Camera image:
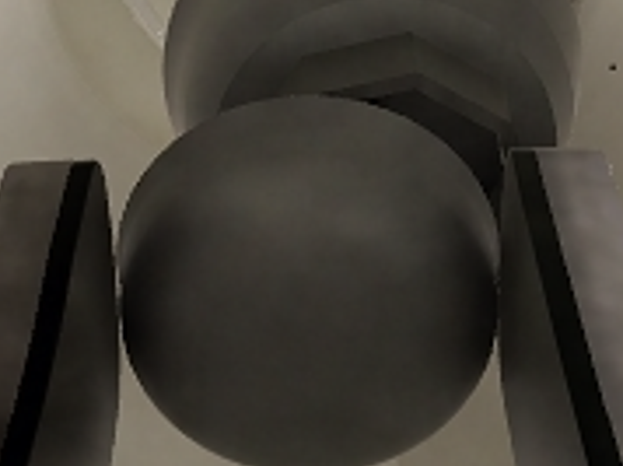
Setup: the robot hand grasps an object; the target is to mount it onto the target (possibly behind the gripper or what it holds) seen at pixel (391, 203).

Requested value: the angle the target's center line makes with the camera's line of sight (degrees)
32

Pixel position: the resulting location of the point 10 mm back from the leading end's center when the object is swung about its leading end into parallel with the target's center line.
[311, 340]

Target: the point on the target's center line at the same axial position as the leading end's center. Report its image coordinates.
[397, 248]

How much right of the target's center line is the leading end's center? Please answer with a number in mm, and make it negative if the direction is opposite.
-7.1

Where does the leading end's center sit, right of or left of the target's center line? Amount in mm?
7.1 mm left

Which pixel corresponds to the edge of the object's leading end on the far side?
[324, 413]

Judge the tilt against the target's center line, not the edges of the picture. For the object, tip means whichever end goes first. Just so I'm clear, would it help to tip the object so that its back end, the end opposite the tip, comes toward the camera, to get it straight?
Yes

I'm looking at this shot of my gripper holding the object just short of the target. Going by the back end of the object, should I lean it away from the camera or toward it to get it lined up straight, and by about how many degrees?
Toward the camera, 3°

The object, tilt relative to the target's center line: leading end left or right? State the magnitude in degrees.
1° right

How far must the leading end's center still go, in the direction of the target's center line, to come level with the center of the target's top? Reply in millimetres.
6.5 mm

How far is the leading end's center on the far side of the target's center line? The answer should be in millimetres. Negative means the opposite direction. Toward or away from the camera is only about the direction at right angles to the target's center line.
0.5

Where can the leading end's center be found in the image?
[307, 262]

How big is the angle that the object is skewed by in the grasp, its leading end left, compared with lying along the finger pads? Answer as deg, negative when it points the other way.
0

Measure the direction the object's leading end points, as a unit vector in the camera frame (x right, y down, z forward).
[0.01, -0.39, 0.92]
